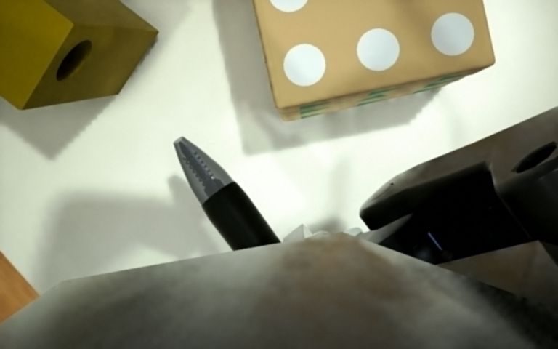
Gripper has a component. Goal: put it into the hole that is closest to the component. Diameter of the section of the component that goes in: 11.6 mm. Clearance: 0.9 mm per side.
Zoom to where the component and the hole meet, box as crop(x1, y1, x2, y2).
crop(20, 0, 350, 330)
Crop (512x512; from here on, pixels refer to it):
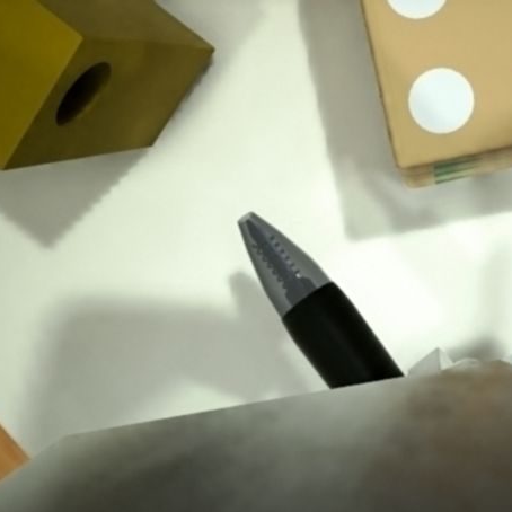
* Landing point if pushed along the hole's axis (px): (85, 95)

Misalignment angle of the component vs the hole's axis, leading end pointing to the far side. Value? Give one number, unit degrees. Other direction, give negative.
5

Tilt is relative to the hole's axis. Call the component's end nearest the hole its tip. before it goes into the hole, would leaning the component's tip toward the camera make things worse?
no

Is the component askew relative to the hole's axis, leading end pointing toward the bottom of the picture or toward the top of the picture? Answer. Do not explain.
Up
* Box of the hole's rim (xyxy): [55, 62, 111, 127]
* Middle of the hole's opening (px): (83, 95)
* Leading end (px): (245, 217)
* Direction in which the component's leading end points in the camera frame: [-0.60, -0.79, 0.12]
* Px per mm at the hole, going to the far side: 2.2
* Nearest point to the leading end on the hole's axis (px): (244, 217)
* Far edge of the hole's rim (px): (95, 103)
